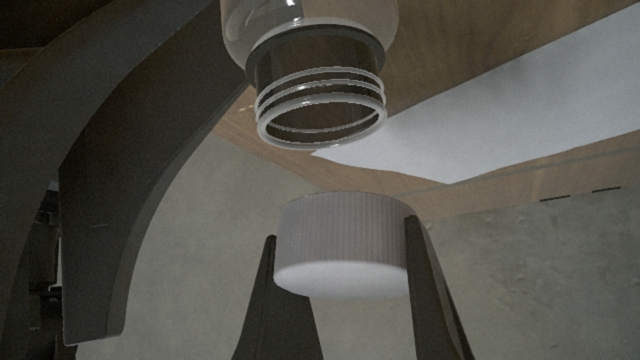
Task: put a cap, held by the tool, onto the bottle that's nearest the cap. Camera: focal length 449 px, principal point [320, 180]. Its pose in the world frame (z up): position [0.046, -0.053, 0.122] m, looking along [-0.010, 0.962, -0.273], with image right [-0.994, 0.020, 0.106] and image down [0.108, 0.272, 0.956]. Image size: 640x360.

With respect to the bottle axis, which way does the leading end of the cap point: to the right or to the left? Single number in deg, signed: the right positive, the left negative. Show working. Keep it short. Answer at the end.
Leading end at [343, 217]
10 mm back along its center line: [343, 253]
If it were straight, that would be at [348, 255]
The difference has a component of 5.1 px to the left
At about 3.84 px/mm, that's 5.1 / 3.84 = 1.3 mm
Its back end leans asin(1.3 / 10) = 7° that way, so its leading end points to the right
=> 7
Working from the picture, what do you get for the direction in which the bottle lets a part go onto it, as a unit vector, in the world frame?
[0.00, 0.00, -1.00]
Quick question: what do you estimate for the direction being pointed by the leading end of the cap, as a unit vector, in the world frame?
[-0.14, 0.20, -0.97]
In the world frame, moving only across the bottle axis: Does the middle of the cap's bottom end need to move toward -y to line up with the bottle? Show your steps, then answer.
Move to the right ≈ -2.7 mm, along [-1.00, -0.04, 0.00]
Move further from the camera ≈ -13.7 mm, along [-0.04, 1.00, 0.00]
y: -2.7 × -0.04 + -13.7 × 1.0 = -13.6 mm
=> yes
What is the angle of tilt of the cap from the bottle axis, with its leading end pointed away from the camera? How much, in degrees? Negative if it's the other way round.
12
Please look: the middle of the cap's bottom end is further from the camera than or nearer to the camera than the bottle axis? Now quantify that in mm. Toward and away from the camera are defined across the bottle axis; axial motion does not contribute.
further, 13.7 mm
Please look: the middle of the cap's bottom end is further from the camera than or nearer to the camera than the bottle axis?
further
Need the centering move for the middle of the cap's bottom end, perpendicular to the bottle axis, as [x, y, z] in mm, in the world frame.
[3.3, -13.6, 0.0]
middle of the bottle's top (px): [322, 129]
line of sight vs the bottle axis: 68°
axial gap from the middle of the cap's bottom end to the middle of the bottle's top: 20.5 mm
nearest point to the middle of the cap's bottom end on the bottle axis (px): [332, 208]
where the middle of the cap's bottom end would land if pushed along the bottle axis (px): [335, 146]
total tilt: 14°
